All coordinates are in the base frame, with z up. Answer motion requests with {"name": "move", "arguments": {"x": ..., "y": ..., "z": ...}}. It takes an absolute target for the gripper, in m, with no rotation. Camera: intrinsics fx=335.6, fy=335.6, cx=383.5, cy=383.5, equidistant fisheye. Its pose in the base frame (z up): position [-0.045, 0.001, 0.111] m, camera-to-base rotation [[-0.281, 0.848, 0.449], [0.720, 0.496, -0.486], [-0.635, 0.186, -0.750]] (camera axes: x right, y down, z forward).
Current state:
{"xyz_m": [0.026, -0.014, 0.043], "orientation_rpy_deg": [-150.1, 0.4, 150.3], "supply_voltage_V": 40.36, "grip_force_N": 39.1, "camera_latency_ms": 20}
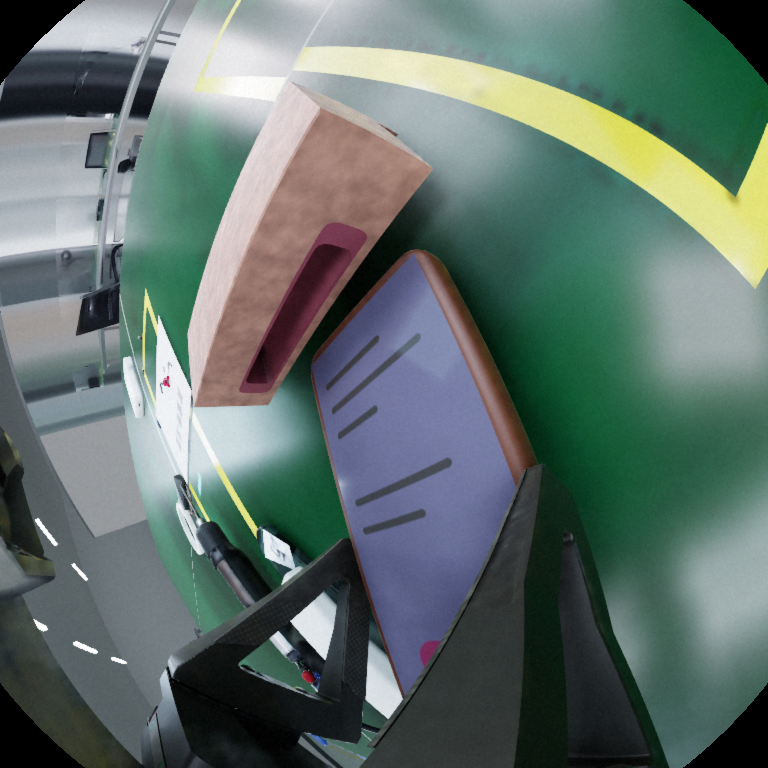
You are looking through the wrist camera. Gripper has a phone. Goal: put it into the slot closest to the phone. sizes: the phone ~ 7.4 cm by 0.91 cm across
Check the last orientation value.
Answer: [-150.1, 0.4, 150.3]
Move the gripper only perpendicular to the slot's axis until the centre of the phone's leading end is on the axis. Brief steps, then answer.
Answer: Now at [0.026, -0.014, 0.043]
Move by [0.016, -0.012, 0.019]
x: 0.026 + 0.016 = 0.042
y: -0.014 - 0.012 = -0.026
z: 0.043 + 0.019 = 0.062
=> {"name": "move", "arguments": {"x": 0.042, "y": -0.026, "z": 0.062}}
